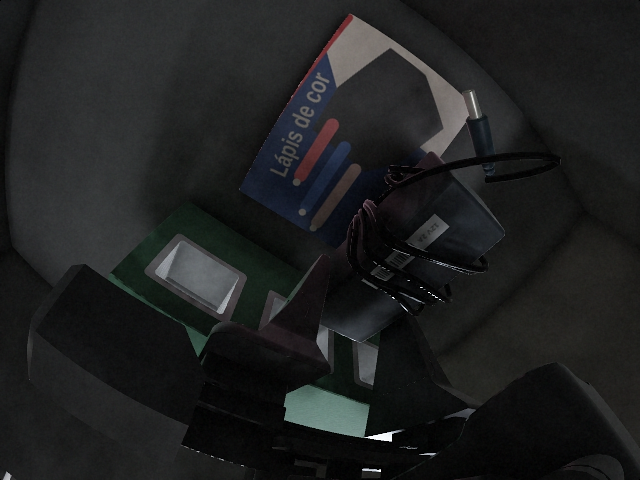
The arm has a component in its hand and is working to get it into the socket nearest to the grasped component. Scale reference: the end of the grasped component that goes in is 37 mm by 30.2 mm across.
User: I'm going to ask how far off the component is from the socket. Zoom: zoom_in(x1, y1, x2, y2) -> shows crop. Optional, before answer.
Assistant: zoom_in(180, 60, 540, 420)
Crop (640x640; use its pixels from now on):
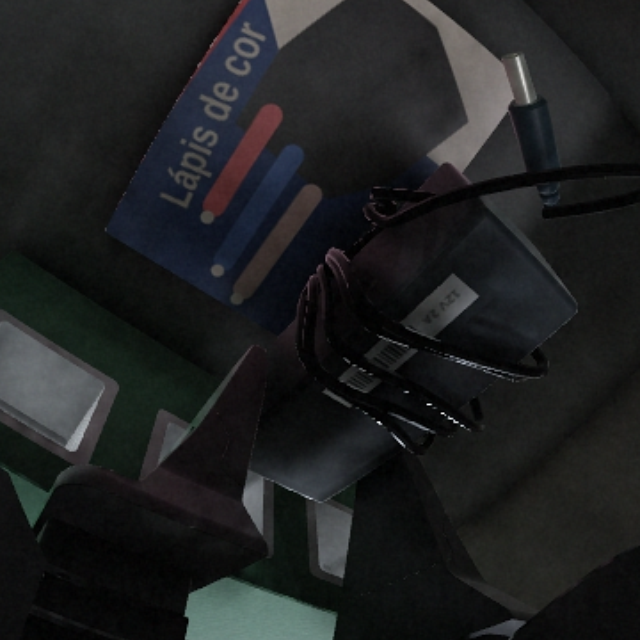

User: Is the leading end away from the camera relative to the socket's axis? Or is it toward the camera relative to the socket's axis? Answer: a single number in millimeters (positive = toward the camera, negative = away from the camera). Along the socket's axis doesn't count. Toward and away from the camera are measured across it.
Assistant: -12.4

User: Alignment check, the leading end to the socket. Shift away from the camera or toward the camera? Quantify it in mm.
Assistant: Toward, 12.4 mm

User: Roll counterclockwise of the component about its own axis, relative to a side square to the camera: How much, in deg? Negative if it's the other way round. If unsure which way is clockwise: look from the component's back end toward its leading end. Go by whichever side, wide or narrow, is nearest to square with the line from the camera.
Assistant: 34

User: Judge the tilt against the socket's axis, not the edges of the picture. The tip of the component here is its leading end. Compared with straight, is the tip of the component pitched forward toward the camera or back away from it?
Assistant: The tip is pitched back away from the camera.

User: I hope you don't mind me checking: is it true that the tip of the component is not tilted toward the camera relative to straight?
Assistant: Yes

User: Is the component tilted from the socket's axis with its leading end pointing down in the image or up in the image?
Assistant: Up
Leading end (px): (275, 444)
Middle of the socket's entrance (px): (213, 482)
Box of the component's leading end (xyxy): [217, 382, 321, 506]
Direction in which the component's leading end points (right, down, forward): [-0.56, 0.63, 0.53]
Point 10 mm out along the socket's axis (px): (232, 465)
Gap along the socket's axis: 18.1 mm
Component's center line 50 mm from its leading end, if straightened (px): (391, 332)
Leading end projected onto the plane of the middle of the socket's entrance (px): (241, 475)
